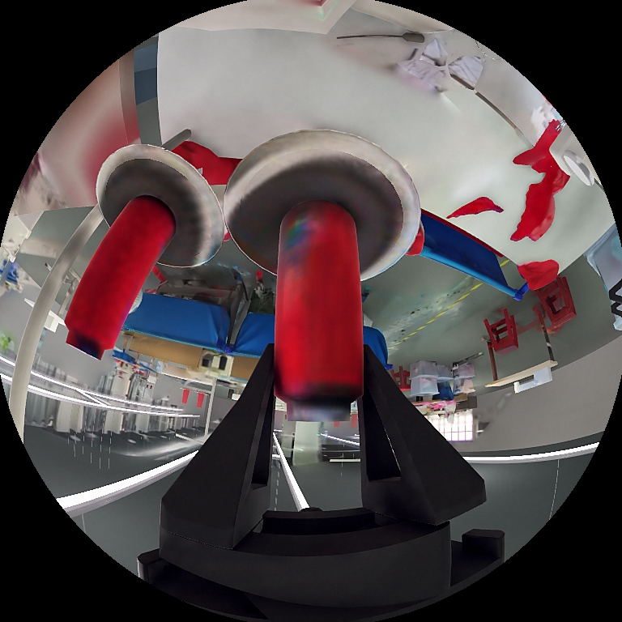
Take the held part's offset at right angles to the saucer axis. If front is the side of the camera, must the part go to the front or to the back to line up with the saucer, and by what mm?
To the back, 3 mm.
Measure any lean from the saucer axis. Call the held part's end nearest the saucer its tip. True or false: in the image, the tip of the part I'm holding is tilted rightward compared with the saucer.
False
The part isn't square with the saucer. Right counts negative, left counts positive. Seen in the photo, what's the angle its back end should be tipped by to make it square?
4.0°
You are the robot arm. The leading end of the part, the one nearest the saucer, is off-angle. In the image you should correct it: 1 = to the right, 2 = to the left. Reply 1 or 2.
1
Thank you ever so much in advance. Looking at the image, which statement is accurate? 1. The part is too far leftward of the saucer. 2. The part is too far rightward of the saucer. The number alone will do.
1
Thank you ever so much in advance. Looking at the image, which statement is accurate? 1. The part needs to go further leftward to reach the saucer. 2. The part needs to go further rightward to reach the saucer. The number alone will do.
2
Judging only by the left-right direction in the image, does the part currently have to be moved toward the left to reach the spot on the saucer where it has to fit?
No
